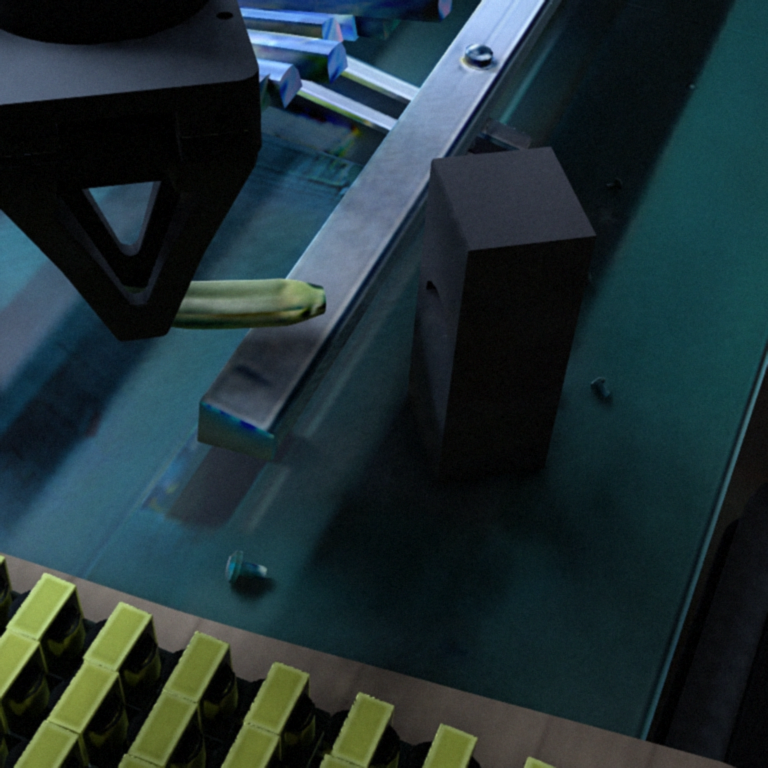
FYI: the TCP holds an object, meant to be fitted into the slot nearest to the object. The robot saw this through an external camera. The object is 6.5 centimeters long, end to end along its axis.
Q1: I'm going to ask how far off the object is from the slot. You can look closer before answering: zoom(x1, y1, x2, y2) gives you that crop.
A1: zoom(160, 130, 560, 530)
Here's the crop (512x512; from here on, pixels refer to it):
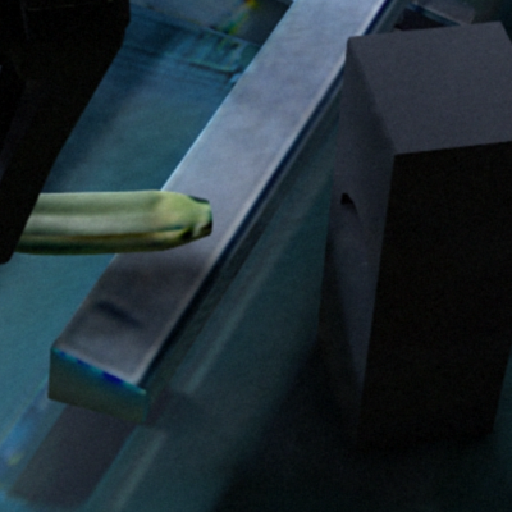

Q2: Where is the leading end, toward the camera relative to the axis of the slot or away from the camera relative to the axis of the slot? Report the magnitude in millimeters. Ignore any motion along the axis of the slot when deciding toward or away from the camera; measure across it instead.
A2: Toward, 0.2 mm

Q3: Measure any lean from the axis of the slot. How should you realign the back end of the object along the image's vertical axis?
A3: Tilt it down

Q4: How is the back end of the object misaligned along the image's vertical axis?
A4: Tilted up

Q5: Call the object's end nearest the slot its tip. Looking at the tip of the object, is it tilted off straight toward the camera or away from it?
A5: Away

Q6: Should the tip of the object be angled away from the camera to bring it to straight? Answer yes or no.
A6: no

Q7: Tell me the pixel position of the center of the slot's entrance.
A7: (354, 223)

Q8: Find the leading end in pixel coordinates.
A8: (210, 213)

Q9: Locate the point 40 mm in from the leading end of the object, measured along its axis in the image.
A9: (39, 221)

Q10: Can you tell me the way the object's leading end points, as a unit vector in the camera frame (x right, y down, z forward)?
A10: [0.97, -0.06, 0.24]

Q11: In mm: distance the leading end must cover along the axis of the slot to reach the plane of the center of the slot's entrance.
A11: 34.3 mm

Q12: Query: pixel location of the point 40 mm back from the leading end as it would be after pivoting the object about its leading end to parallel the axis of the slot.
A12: (40, 234)

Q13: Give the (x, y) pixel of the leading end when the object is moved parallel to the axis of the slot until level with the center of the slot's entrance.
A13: (351, 196)
